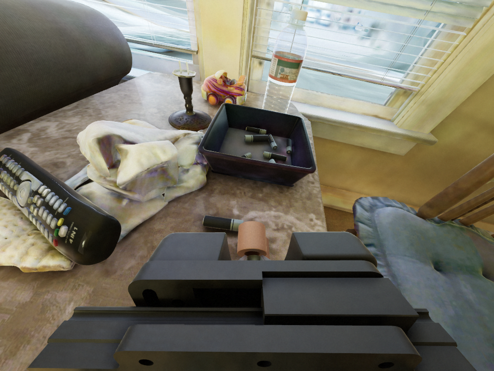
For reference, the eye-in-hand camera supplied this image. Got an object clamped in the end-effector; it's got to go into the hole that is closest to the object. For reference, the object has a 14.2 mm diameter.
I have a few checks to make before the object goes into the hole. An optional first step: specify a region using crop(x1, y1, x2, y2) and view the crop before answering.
crop(200, 200, 300, 300)
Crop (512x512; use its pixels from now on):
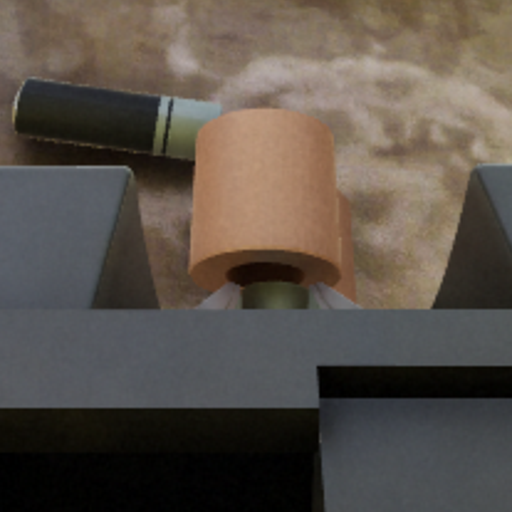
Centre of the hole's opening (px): (265, 276)
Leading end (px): (274, 286)
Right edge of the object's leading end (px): (311, 286)
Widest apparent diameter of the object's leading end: 72 px
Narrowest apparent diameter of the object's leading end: 23 px
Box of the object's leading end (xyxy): [238, 274, 311, 297]
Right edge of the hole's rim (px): (305, 276)
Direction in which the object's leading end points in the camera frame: [0.02, -0.76, 0.65]
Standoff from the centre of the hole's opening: 1 mm
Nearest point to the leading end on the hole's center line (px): (265, 282)
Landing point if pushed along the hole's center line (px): (274, 279)
